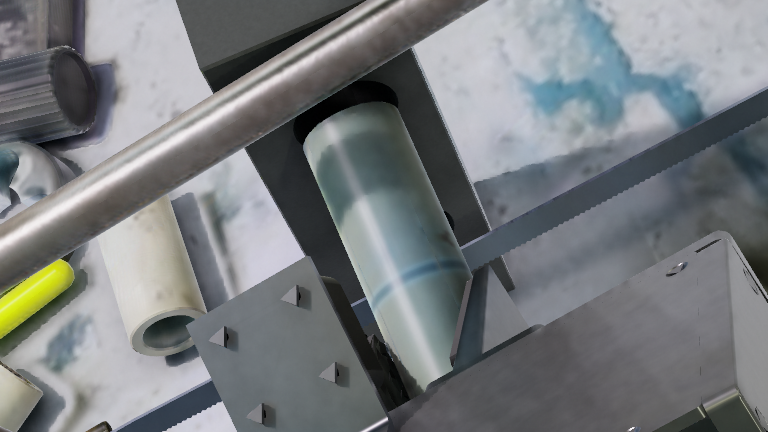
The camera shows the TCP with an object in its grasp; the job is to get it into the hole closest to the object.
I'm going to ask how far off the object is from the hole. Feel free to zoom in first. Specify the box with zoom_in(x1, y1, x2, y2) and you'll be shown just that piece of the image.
zoom_in(170, 30, 560, 420)
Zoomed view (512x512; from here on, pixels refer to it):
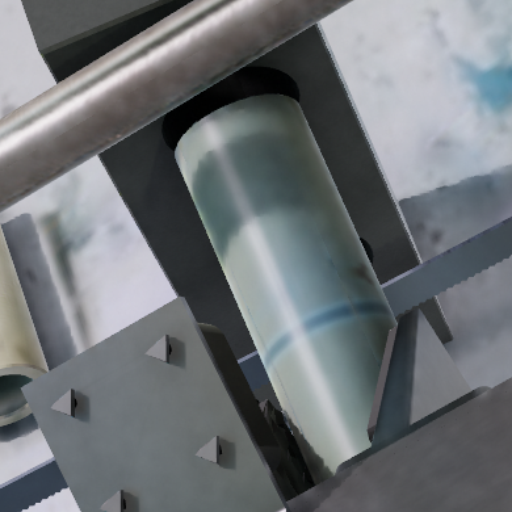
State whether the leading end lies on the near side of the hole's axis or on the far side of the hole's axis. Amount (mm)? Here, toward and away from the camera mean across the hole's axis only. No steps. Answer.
far side, 0.1 mm
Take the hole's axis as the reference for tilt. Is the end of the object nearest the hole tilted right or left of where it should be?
left
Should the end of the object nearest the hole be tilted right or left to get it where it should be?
right
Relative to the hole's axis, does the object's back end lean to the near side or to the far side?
far side
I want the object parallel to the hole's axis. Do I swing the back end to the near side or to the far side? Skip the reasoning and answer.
near side
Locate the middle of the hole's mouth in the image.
(231, 113)
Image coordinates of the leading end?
(237, 130)
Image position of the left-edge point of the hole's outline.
(163, 139)
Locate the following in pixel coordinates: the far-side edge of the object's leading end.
(247, 158)
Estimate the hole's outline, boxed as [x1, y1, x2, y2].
[162, 66, 299, 159]
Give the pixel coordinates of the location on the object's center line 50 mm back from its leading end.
(341, 369)
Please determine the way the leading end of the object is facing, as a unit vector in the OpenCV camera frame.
[-0.37, -0.84, 0.41]
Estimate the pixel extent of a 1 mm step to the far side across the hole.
3.2
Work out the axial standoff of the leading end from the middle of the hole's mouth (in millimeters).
3.9 mm
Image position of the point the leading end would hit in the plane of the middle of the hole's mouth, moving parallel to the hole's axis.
(230, 114)
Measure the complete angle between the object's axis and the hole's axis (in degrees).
9 degrees
